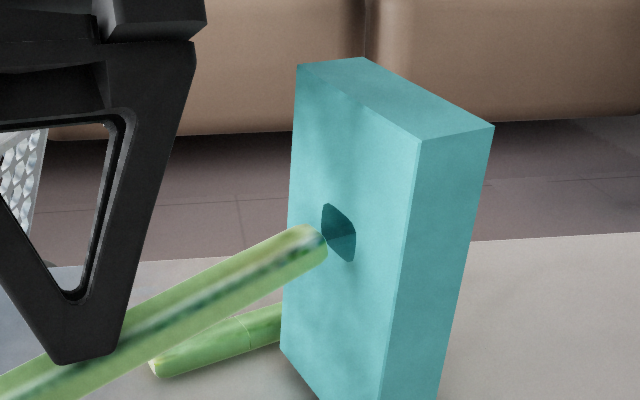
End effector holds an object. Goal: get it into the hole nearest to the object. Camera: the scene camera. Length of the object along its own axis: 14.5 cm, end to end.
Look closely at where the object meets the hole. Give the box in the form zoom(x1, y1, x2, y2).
zoom(130, 130, 390, 390)
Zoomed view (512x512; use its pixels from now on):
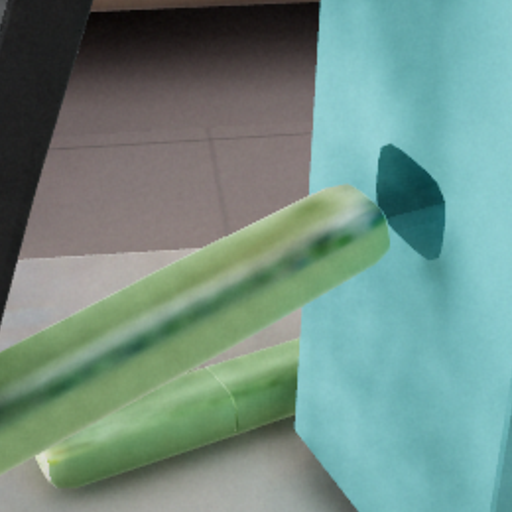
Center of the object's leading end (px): (372, 213)
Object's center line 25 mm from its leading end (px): (227, 290)
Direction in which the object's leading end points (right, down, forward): [0.83, -0.42, 0.37]
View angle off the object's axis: 70°
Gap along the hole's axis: 7.7 mm
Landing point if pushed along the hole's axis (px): (414, 202)
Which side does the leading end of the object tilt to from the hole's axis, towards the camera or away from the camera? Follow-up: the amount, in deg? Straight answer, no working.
8° towards
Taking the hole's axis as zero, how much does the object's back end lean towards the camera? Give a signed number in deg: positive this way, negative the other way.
-8
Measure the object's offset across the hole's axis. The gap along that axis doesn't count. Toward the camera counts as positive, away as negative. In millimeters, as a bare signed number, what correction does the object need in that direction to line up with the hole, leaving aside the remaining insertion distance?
-1.5
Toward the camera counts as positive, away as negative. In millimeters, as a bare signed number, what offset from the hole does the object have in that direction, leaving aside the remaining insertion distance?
1.5
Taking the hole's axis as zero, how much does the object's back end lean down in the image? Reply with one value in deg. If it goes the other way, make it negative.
12
